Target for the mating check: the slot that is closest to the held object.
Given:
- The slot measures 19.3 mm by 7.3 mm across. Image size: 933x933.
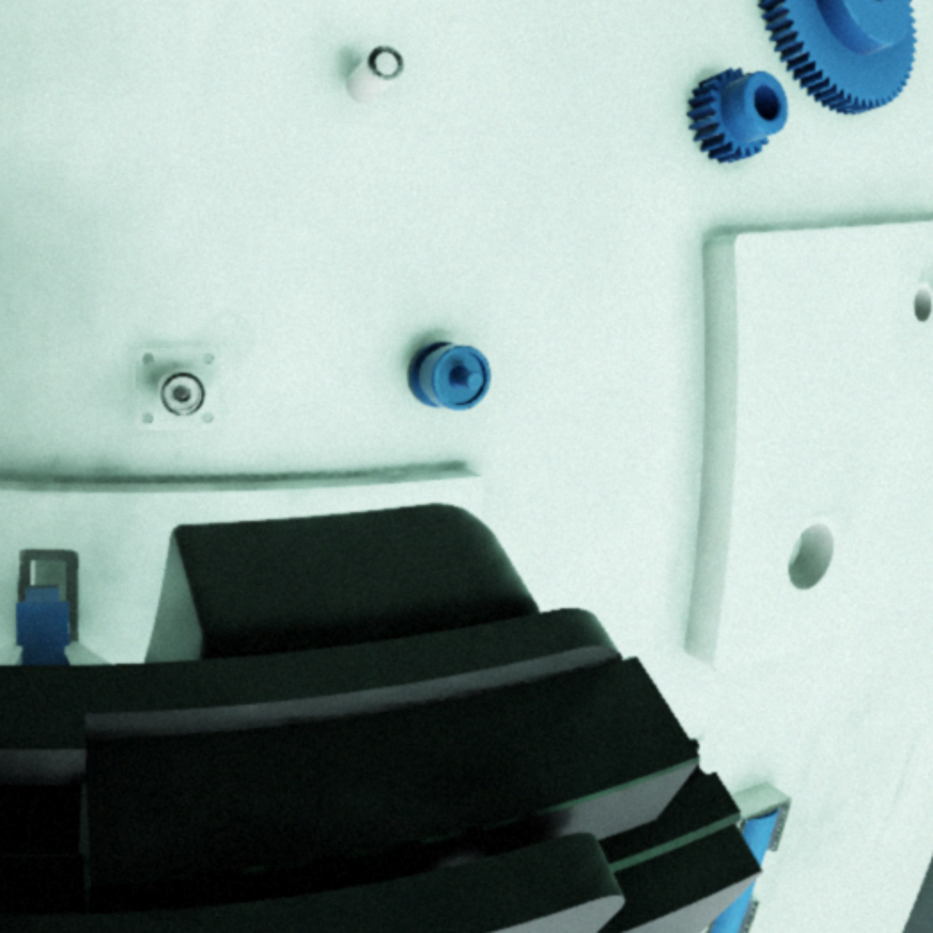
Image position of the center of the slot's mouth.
[48, 604]

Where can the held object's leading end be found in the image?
[43, 625]

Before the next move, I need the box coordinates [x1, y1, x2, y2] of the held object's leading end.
[25, 584, 60, 664]

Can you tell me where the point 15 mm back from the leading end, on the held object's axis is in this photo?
[43, 662]

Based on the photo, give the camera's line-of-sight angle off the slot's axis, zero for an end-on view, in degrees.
19.3 deg

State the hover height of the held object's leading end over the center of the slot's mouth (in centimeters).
0.8 cm

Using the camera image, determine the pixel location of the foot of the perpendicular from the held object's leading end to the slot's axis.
[44, 617]

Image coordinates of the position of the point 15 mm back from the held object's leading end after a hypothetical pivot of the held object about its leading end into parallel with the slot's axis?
[36, 652]

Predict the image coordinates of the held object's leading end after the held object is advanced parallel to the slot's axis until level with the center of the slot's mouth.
[46, 612]

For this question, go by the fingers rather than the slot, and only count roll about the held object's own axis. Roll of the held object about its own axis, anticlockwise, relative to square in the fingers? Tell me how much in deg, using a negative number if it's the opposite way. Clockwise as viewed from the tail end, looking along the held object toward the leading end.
0.8

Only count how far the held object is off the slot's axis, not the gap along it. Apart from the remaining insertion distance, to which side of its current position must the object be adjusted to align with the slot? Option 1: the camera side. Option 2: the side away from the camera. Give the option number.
1

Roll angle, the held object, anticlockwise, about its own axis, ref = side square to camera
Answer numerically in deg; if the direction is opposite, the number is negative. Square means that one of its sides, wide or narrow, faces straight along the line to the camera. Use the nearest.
1.1

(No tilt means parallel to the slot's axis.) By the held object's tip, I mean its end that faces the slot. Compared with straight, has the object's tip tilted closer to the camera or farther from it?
Closer to the camera.

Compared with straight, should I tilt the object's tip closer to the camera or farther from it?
Farther from the camera.

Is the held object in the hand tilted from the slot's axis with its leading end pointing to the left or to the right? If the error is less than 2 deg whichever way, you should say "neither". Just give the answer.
Left

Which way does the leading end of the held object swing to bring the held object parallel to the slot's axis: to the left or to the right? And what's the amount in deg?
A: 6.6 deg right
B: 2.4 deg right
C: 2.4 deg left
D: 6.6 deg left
A

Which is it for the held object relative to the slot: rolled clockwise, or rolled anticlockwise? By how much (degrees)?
Anticlockwise, 1.3 deg

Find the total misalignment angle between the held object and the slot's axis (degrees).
9.3 deg
